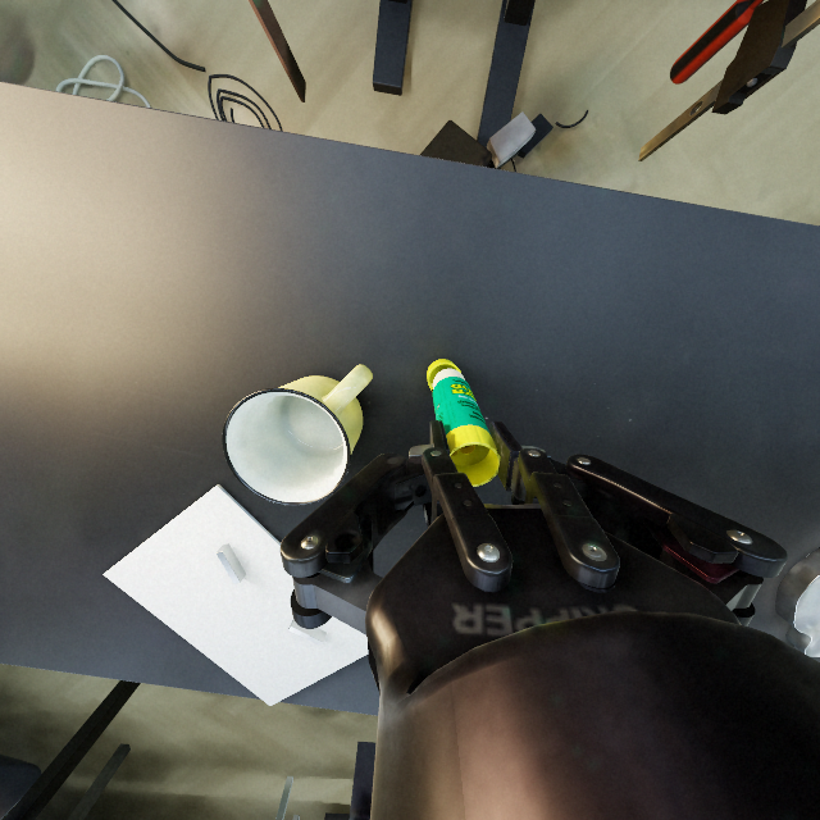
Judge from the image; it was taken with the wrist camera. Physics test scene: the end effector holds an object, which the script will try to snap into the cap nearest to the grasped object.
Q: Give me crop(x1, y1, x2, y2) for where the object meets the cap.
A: crop(380, 320, 510, 450)
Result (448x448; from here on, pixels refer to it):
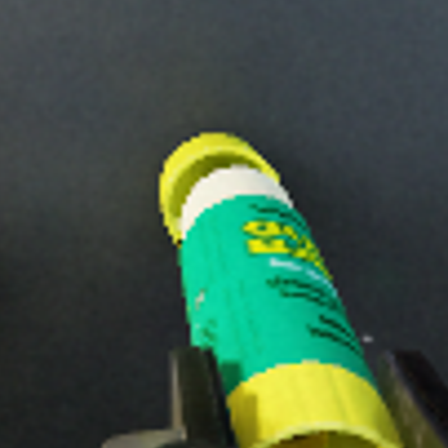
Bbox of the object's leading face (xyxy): [183, 166, 284, 259]
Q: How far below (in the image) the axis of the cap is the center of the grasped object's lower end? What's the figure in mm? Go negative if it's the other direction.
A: 0
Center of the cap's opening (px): [223, 205]
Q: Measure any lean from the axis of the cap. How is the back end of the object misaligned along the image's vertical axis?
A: Tilted down
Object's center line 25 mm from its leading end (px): [247, 257]
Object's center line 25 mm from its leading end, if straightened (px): [245, 235]
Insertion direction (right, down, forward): [0.03, -0.28, 0.96]
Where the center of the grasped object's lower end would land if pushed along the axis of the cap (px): [230, 205]
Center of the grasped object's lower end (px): [234, 213]
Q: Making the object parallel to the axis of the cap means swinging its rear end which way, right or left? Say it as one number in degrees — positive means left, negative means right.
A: 1
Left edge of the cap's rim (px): [168, 205]
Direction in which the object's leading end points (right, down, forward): [0.00, -0.48, 0.88]
